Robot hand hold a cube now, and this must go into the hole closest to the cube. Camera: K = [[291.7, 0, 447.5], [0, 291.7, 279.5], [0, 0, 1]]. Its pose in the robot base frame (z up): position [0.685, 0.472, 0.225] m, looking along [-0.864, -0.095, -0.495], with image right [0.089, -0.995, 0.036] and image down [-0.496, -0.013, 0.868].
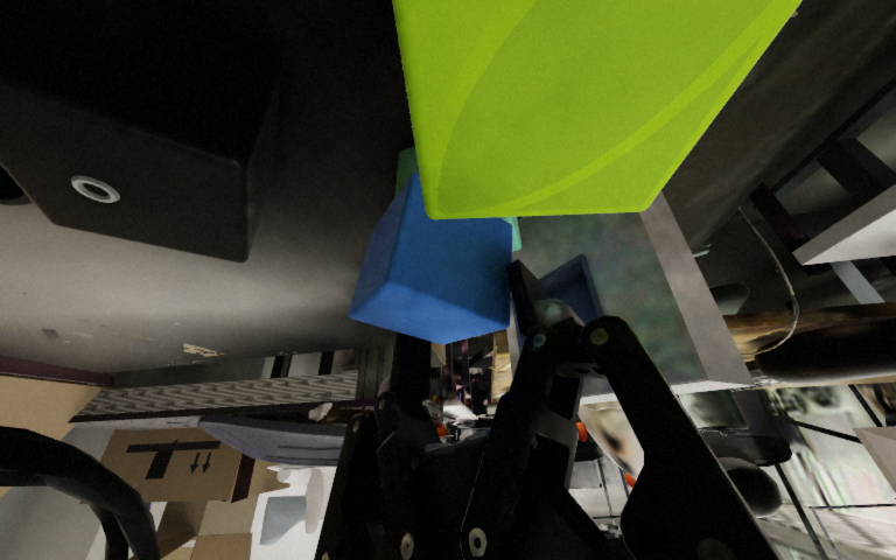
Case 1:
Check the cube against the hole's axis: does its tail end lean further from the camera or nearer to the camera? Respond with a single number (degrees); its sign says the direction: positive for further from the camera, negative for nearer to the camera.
-1
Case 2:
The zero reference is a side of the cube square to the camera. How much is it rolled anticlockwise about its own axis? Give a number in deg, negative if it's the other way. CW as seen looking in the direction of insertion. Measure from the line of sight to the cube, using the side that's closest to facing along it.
28
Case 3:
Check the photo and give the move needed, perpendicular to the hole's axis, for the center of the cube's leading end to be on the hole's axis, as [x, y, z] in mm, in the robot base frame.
[-6.1, 2.5, 8.6]
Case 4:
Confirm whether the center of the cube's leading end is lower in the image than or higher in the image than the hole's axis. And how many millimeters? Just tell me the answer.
10.8 mm higher
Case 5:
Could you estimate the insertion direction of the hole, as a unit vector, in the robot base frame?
[-0.37, -0.93, 0.00]
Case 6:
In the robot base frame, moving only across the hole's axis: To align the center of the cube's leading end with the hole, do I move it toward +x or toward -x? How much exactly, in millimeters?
6.1 mm -x
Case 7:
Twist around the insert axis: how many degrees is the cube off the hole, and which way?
6°, clockwise
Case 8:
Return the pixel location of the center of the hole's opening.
(552, 323)
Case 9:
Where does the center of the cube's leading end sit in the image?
(476, 289)
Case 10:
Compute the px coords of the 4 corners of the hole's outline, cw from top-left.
(514, 298), (582, 258), (610, 360), (525, 380)
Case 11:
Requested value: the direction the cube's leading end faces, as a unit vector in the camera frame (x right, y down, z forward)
[0.85, 0.33, 0.41]
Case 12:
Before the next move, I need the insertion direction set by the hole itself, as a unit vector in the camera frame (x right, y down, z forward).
[0.89, 0.20, 0.41]
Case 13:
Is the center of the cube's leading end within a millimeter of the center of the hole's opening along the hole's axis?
no
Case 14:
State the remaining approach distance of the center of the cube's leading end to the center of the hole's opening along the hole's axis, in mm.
59.8 mm
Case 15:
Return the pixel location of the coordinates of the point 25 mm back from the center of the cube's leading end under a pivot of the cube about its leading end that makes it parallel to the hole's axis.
(435, 280)
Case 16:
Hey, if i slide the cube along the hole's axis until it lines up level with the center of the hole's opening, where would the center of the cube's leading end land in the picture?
(557, 306)
